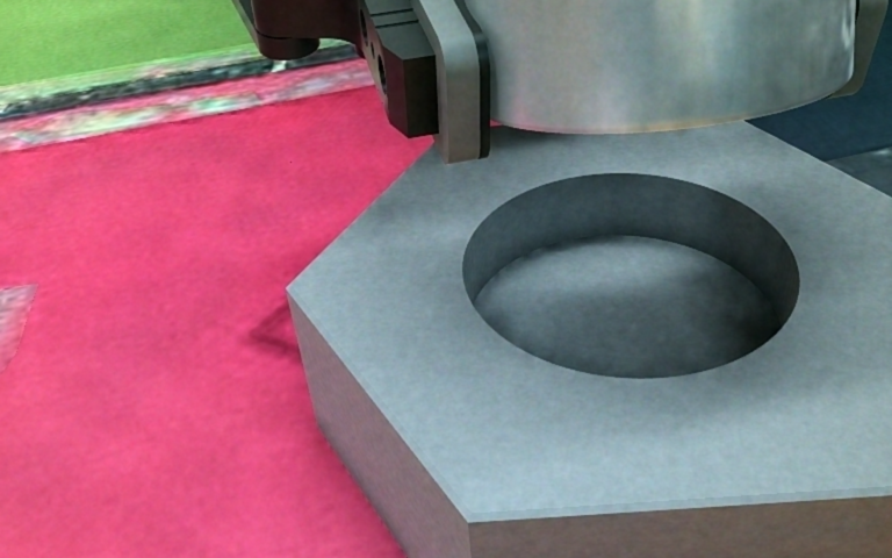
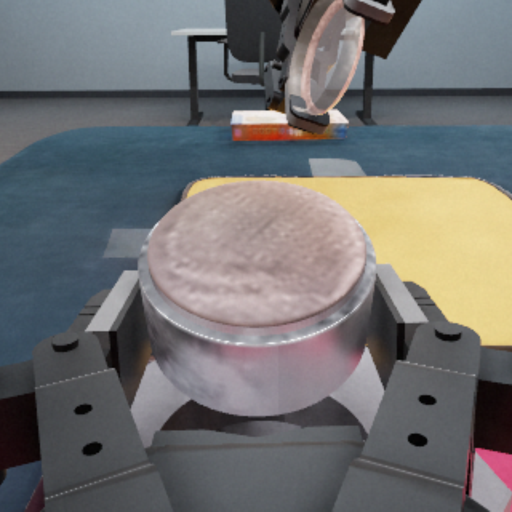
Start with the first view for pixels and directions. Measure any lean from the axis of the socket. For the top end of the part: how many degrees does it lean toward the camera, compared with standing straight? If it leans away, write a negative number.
-15.2°

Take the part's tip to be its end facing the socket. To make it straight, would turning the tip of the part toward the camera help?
No

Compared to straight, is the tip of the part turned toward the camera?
Yes

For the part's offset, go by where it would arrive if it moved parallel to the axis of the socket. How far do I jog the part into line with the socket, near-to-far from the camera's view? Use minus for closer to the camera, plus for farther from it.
+4.2 mm

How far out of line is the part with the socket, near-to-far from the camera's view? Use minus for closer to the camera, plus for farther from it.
-4.2 mm

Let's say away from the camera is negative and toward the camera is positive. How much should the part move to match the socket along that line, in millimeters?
-4.2 mm

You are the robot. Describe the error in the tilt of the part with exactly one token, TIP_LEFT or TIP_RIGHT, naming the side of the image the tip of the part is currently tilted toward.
TIP_RIGHT

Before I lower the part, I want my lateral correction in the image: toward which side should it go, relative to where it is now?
The left.
